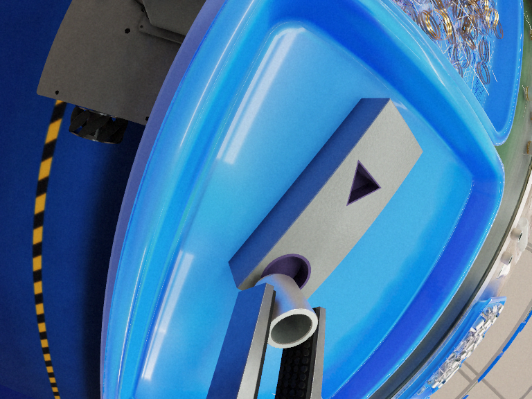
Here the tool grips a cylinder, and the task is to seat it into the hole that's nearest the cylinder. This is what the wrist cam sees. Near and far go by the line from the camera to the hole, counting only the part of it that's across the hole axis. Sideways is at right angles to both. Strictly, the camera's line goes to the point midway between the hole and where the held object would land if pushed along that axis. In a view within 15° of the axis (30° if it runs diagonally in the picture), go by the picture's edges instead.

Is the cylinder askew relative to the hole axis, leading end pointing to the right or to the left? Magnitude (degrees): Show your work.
Leading end at (272, 289)
30 mm back along its center line: (291, 328)
If it were straight, that would be at (293, 329)
The difference has a component of 1.7 px to the left
At about 2.28 px/mm, that's 1.7 / 2.28 = 0.7 mm
Its tail end leans asin(0.7 / 30) = 1° that way, so its leading end points to the right
Answer: Right, 1°
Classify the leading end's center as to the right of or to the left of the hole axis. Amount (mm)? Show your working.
Leading end at (272, 289), hole at (286, 277)
Gap along the axis ≈ 3.8 mm
Pushed straight in, it lands at (270, 285)
Its miss has a component of 18.4 px to the left
Scale that way ≈ 1.85 px/mm
Offset = 18.4 / 1.85 = 9.9 mm
Answer: Left, 9.9 mm
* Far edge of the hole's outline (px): (294, 291)
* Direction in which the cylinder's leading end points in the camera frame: [-0.25, -0.29, 0.92]
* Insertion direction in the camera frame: [-0.29, -0.32, 0.90]
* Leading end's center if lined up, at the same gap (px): (289, 281)
